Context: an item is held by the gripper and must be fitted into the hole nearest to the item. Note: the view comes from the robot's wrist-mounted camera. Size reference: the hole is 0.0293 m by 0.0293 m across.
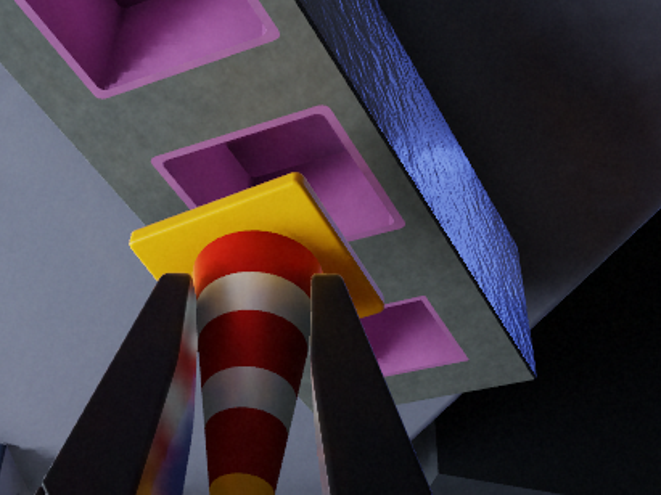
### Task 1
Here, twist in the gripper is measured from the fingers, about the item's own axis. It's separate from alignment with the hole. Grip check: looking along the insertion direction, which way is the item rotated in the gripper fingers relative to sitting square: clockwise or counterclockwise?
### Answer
Counterclockwise

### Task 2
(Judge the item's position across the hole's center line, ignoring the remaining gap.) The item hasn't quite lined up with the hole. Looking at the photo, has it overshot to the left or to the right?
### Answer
It has overshot to the left.

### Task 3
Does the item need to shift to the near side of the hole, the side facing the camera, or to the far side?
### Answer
far

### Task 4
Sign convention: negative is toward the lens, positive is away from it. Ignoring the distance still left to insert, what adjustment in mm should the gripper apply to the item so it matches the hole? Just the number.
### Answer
7.5

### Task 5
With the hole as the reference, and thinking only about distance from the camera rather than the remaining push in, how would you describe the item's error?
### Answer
Closer to the camera than the target

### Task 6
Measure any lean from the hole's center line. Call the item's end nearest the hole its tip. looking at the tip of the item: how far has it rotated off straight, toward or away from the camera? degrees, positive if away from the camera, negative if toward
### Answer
+8.0°

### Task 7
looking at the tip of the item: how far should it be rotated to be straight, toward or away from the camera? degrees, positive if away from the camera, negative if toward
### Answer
-8.0°
